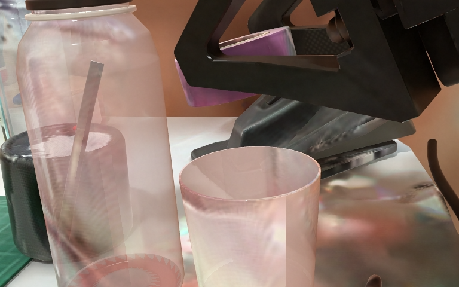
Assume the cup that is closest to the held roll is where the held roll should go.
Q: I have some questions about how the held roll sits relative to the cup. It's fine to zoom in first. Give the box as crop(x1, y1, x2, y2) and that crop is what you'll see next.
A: crop(140, 0, 370, 230)
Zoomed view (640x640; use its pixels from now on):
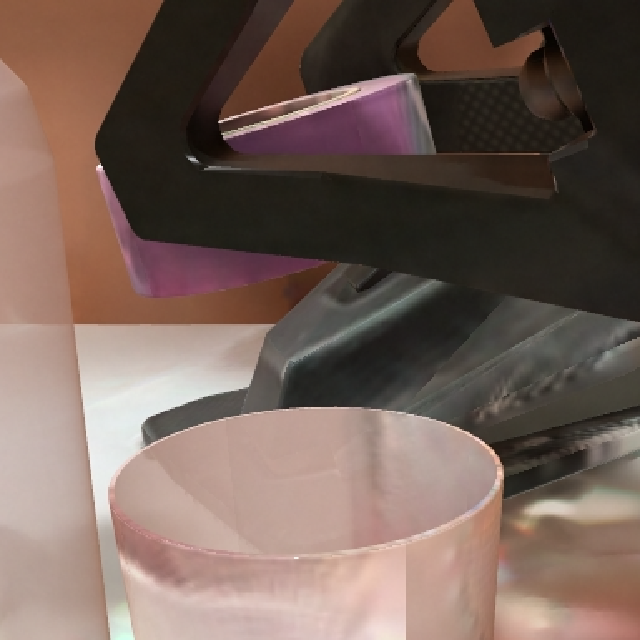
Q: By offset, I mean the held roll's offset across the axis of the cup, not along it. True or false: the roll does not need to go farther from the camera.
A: False
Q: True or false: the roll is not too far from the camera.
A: True
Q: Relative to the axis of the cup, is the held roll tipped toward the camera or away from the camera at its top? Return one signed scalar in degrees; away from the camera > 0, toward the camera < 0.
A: 4
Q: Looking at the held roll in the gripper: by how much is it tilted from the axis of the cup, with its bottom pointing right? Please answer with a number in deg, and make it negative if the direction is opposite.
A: 12
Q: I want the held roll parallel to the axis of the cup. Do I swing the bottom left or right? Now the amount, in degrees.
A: left, 12°
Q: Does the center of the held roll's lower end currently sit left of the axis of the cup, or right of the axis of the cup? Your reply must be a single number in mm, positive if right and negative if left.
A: 0
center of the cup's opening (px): x=304, y=472
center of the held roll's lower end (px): x=289, y=246
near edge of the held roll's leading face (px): x=289, y=275
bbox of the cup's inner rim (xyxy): [114, 408, 496, 554]
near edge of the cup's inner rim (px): x=309, y=554
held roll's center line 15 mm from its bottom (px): x=258, y=134
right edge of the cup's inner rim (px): x=496, y=461
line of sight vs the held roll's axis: 81°
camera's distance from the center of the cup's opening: 19.3 cm
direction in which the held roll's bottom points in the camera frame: [0.28, 0.93, 0.25]
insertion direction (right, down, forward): [0.07, 0.94, 0.32]
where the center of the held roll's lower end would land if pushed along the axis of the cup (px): x=303, y=475
